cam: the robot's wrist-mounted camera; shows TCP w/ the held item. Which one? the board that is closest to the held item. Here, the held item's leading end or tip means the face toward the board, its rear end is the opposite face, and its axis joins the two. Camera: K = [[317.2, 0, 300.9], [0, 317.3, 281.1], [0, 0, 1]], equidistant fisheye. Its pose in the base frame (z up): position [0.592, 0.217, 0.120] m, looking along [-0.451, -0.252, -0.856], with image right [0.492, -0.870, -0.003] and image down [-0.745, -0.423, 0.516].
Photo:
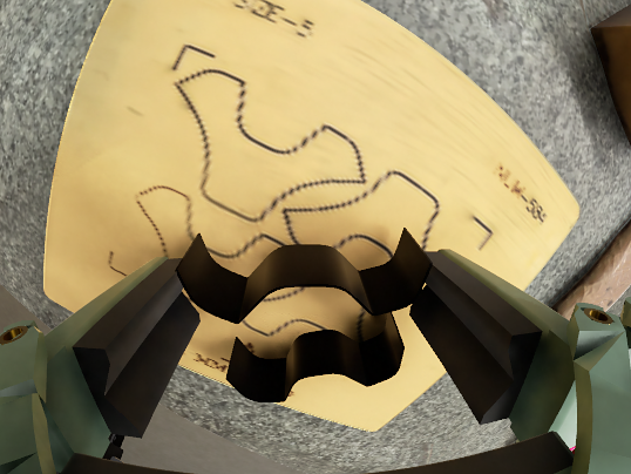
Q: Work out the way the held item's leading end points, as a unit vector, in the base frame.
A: [0.00, 0.03, -1.00]
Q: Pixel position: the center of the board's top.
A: x=295, y=246
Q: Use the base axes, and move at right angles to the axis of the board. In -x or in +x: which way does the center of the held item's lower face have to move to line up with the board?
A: -x
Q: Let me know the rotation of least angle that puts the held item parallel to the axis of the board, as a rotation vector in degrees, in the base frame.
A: [-2, 0, 0]
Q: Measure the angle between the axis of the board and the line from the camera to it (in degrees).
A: 25
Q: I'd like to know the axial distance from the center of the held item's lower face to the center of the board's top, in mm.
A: 8.1
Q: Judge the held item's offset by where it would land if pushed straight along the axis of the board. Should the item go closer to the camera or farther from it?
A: Farther
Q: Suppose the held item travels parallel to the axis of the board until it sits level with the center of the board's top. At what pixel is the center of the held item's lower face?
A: x=302, y=243
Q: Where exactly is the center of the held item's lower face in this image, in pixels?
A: x=302, y=253
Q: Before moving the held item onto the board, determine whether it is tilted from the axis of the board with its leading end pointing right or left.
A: Left
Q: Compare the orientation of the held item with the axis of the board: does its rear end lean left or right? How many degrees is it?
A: 2° right
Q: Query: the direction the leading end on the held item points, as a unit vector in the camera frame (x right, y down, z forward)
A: [-0.02, -0.53, 0.85]
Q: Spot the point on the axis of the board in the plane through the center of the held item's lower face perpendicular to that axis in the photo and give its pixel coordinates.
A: x=295, y=256
